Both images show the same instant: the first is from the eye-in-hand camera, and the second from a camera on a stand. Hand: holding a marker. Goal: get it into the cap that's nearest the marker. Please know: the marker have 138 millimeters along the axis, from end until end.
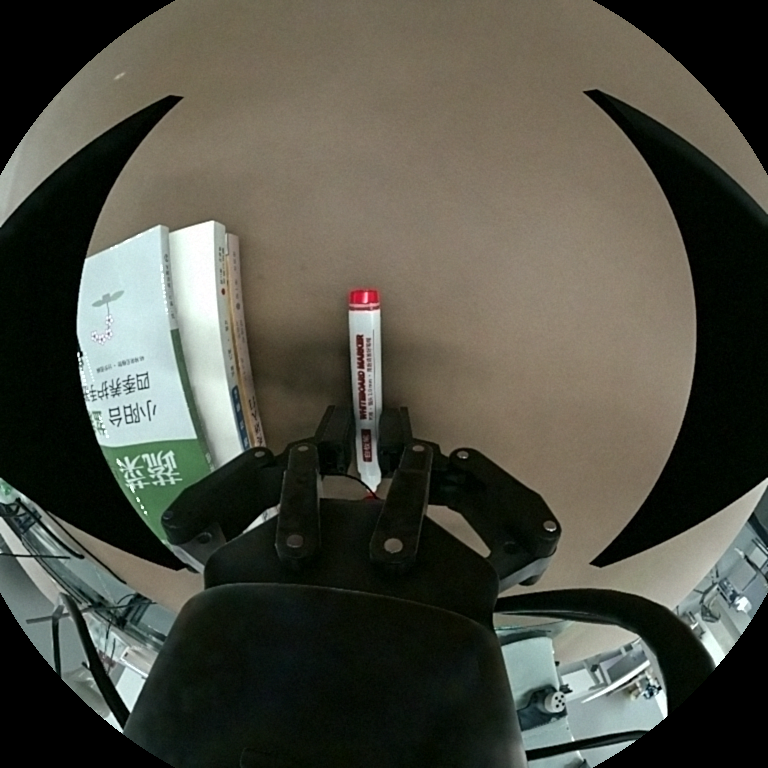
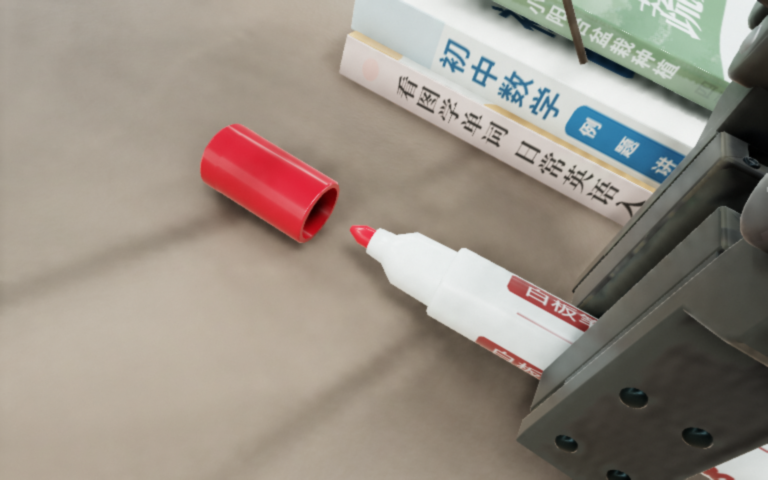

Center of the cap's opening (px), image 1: (371, 502)
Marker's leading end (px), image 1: (371, 495)
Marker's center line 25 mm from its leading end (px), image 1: (370, 467)
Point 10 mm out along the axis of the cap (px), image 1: (370, 492)
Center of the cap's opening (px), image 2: (320, 213)
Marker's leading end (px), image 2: (351, 228)
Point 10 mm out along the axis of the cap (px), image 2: (355, 235)
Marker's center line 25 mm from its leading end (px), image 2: (448, 282)
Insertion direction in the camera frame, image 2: [-0.84, -0.51, 0.17]
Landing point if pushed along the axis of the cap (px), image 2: (319, 208)
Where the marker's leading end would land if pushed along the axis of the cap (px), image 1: (372, 504)

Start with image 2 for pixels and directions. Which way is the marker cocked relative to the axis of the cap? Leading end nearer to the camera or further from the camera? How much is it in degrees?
3° further

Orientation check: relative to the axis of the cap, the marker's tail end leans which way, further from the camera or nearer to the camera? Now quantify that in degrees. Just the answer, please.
3° nearer

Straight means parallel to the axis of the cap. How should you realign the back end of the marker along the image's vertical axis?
Tilt it down

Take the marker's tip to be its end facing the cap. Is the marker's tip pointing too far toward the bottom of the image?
Yes

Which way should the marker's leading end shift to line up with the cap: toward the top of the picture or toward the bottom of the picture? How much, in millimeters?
1 mm down

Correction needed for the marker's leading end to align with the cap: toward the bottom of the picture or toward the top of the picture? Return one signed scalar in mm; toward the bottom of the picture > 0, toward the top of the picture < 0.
1

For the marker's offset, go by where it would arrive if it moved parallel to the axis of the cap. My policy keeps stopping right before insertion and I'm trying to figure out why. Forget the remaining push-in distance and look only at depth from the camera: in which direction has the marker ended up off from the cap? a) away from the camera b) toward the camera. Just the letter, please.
b
